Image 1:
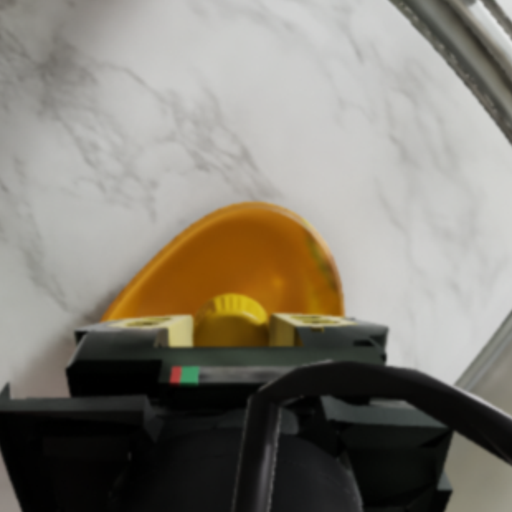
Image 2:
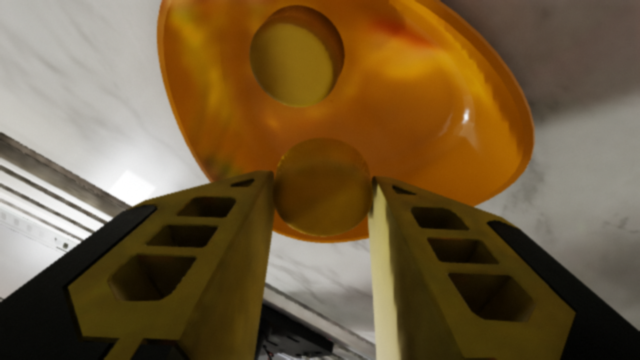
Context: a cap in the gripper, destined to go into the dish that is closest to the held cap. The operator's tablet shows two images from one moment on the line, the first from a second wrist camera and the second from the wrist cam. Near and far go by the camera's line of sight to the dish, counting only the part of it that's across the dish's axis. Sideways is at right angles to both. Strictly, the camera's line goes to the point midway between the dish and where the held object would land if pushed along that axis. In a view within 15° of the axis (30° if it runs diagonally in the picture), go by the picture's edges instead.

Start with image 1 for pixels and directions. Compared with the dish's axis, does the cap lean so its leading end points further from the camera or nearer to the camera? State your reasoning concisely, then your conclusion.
Leading end at (230, 326)
10 mm back along its center line: (231, 341)
If it were straight, that would be at (235, 336)
The difference has a component of 2.5 px further from the camera
At about 2.34 px/mm, that's 2.5 / 2.34 = 1.1 mm
Its back end leans asin(1.1 / 10) = 6° that way, so its leading end points nearer to the camera
Answer: Nearer
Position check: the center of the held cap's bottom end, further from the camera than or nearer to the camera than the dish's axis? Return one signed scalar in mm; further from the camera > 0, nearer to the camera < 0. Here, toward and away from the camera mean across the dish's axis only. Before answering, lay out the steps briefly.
Image 1: leading end at (230, 326), dish at (230, 338)
Image 2: leading end at (323, 179), dish at (325, 147)
Let g be the gap along the axis, d the offset away from image 1's camera, and s the offset to the right in image 1
s ≈ 2.4 mm
In image 1 it looks -4.5 mm out along the axis: 0.46 g + 0.89 d - 0.01 s = -4.5
In image 2 it looks 10.0 mm out along the axis: 0.65 g - 0.63 d + 0.42 s = 10.0
Solving: g = 6.0 mm, d = -8.1 mm
Answer: -8.1
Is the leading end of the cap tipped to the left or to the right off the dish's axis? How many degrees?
Right, 14 deg
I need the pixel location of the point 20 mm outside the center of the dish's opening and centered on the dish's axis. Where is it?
(240, 360)
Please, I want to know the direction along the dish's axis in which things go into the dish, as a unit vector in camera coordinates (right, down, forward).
[-0.16, -0.44, 0.88]
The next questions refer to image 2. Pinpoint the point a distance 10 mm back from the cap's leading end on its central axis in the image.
(322, 198)
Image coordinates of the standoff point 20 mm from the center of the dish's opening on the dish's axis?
(310, 193)
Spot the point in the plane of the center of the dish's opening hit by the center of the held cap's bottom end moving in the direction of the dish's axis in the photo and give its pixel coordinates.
(326, 167)
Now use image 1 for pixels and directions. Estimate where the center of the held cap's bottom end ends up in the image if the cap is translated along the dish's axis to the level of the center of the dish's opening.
(228, 320)
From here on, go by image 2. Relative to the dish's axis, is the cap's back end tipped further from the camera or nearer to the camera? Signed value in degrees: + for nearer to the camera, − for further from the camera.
13
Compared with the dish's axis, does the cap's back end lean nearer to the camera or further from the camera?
Nearer
